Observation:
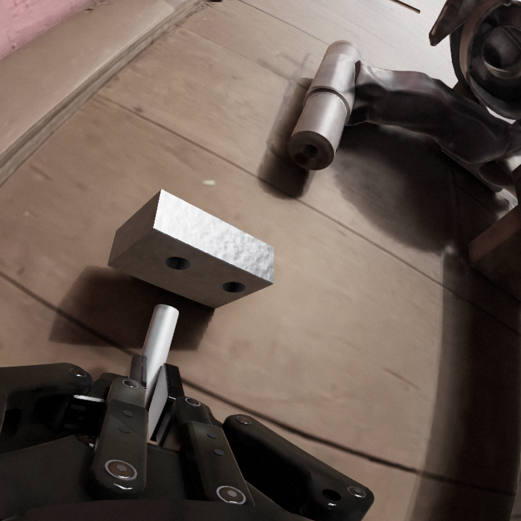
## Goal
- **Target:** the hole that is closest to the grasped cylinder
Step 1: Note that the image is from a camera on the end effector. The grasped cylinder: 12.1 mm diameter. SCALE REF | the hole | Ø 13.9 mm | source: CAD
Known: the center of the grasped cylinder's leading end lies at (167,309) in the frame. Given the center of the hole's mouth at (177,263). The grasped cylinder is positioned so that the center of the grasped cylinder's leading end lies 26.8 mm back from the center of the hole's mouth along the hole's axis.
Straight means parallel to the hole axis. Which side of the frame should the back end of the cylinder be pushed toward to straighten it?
Right
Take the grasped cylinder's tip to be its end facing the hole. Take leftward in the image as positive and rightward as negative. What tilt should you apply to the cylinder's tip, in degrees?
6°
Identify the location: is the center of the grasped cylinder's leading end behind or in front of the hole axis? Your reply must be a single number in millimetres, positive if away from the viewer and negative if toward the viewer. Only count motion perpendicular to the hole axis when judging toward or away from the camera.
-0.1
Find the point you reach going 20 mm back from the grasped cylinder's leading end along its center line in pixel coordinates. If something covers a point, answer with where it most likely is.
(156,346)
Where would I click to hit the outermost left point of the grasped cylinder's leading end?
(155,306)
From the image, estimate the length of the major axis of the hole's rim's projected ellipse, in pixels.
26
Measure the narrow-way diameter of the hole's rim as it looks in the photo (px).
12
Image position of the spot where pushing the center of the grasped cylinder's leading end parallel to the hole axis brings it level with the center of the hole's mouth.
(174,262)
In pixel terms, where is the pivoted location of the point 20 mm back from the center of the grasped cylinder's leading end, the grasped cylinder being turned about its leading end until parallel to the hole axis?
(160,347)
